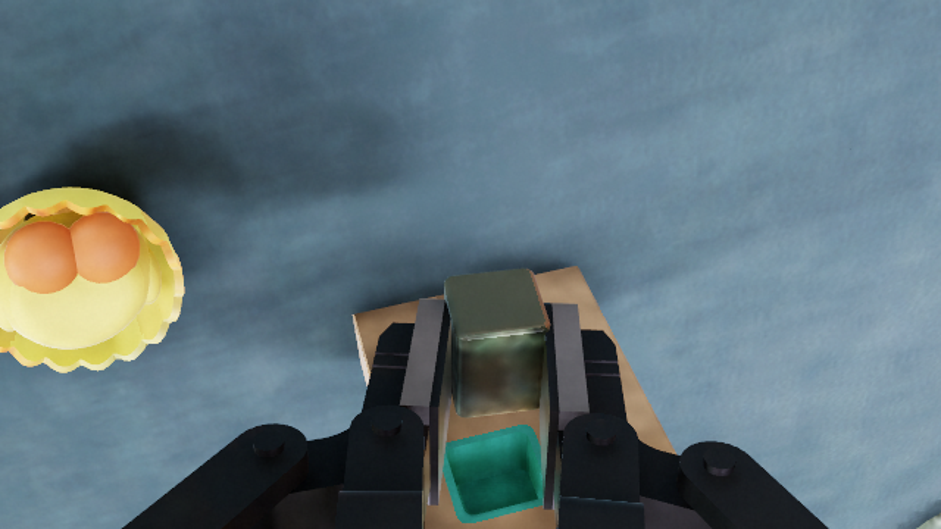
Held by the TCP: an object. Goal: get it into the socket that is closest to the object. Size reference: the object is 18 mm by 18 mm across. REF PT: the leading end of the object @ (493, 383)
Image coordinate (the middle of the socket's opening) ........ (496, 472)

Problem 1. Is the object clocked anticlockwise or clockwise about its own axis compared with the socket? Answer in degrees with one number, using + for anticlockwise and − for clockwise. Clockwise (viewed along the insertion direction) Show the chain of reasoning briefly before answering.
Across its leading end, its midline runs from (449, 388) to (536, 378)
Matched to the socket, that would run from (450, 391) to (535, 375)
So it's rolled about 5° clockwise
So: -5
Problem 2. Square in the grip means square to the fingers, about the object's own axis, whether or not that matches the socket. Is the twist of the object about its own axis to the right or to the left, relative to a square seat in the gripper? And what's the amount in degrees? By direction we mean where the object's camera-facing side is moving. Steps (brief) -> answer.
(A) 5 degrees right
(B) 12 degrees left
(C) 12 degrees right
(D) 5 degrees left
Across its leading end, its midline runs from (449, 388) to (536, 378)
Square in the fingers, that would run from (449, 381) to (537, 384)
So it's rolled about 12° to the right
So: C
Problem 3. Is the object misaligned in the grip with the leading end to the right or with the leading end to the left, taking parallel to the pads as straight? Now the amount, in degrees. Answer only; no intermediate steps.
0 degrees
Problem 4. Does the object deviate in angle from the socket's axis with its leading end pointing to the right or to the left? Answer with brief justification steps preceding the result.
Leading end at (493, 383)
20 mm back along its center line: (495, 311)
If it were straight, that would be at (489, 312)
The difference has a component of 6.0 px to the right
At about 5.21 px/mm, that's 6.0 / 5.21 = 1.2 mm
Its rear end leans asin(1.2 / 20) = 3° that way, so its leading end points to the left
So: left
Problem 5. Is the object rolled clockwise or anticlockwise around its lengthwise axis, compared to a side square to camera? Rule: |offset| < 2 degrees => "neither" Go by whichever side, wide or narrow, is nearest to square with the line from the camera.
anticlockwise
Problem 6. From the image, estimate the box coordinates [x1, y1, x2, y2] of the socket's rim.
[444, 430, 551, 517]
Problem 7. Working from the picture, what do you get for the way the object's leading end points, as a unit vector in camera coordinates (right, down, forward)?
[-0.01, 0.76, 0.65]
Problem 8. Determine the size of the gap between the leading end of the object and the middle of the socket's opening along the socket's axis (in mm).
28.5
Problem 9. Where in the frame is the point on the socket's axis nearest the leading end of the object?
(492, 384)
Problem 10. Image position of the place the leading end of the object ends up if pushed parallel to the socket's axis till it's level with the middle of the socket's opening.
(498, 470)
